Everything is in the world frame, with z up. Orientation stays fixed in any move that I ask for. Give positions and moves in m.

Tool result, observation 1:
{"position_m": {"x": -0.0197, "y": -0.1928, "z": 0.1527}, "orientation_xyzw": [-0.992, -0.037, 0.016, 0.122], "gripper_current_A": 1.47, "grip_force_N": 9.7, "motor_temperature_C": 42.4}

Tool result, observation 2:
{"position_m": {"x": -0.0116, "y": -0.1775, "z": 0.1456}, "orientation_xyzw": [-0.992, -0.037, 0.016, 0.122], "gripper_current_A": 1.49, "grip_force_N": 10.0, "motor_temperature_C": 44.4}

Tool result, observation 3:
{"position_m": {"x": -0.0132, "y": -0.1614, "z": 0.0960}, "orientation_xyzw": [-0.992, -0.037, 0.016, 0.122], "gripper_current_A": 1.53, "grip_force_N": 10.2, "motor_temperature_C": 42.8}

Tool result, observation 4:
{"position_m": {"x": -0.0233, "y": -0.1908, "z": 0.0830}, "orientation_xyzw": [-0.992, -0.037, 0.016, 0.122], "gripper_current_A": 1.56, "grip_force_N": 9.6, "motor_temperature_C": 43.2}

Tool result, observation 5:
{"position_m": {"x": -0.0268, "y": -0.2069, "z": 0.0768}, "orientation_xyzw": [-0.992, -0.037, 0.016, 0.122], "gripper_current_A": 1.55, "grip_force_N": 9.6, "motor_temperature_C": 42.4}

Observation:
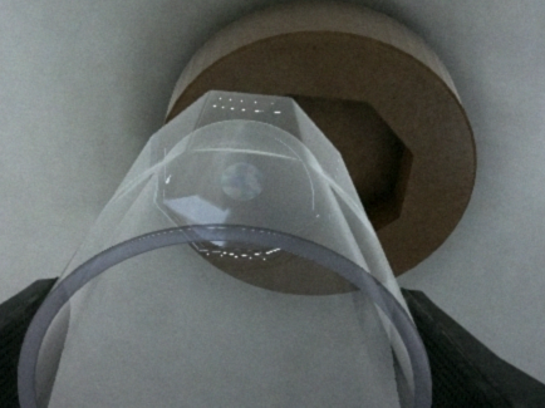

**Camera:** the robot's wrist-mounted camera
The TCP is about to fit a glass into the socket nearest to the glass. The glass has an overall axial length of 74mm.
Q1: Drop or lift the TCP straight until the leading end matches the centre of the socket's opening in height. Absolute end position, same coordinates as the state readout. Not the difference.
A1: {"x": -0.0268, "y": -0.2069, "z": 0.0649}
